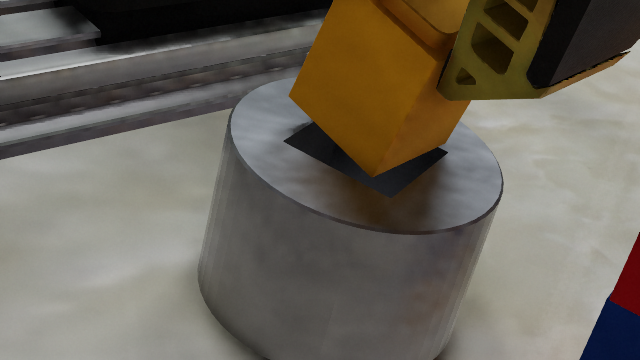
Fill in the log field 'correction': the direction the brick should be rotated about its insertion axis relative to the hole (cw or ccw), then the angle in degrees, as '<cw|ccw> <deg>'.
ccw 10

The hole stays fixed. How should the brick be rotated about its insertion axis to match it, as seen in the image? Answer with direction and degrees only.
counterclockwise 10 degrees

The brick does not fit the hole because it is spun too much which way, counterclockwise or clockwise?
clockwise

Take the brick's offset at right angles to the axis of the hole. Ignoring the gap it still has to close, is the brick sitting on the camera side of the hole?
No

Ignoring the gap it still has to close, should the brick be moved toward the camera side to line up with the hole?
Yes

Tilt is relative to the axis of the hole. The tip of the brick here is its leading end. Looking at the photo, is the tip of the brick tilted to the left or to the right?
To the left.

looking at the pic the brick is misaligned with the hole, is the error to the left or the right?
to the left

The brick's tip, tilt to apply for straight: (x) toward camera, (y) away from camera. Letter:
x

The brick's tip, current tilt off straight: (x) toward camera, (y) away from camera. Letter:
y

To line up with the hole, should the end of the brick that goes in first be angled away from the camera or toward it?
toward
